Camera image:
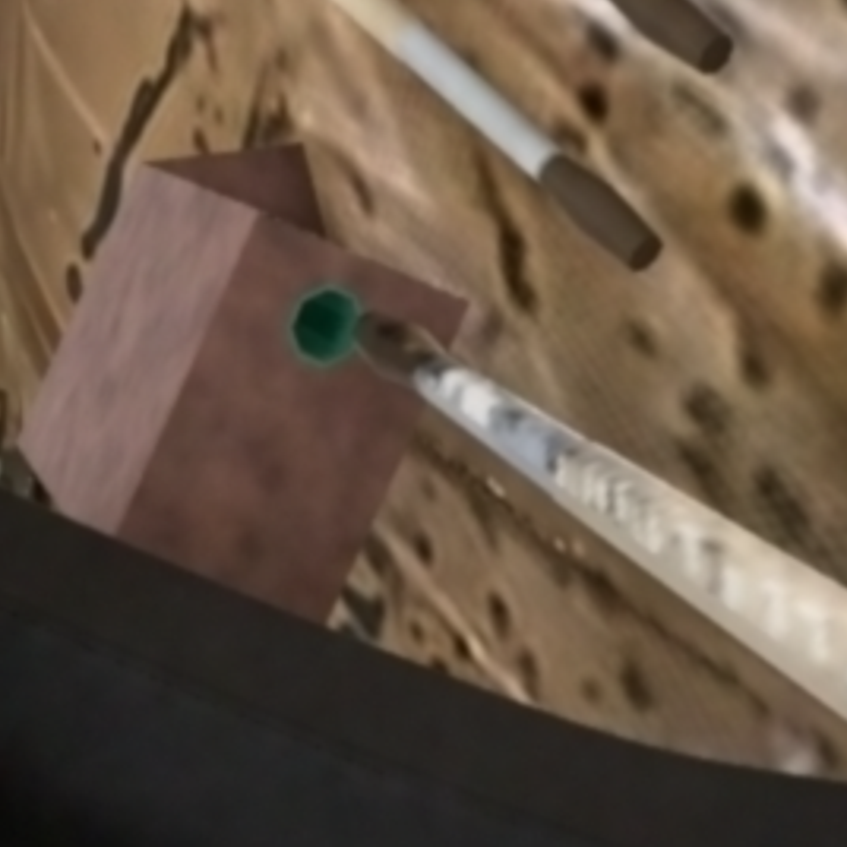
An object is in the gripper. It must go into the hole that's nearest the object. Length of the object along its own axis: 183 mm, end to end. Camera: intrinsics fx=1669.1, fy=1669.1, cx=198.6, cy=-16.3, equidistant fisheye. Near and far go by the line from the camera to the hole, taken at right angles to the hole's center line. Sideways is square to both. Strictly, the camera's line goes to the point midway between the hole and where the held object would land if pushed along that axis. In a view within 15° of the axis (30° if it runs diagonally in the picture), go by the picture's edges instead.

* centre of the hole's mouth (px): (326, 325)
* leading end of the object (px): (372, 331)
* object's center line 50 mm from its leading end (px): (618, 499)
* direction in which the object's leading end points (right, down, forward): [-0.23, -0.03, 0.97]
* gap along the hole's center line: 10 mm
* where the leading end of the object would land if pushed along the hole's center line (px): (335, 312)
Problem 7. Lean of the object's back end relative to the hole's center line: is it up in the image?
no
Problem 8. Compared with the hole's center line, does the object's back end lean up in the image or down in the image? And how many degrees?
down, 3°
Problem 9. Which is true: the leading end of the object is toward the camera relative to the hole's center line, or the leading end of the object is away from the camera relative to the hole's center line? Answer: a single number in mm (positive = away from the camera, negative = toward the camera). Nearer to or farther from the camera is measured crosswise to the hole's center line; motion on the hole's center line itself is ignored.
0
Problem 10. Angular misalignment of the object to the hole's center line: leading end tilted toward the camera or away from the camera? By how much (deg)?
away, 2°
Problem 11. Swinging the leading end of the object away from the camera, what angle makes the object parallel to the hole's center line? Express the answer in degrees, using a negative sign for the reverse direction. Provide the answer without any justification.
-2
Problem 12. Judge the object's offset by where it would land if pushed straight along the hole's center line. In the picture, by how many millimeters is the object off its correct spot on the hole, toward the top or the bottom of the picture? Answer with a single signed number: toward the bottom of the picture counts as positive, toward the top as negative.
-2 mm
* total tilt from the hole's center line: 3°
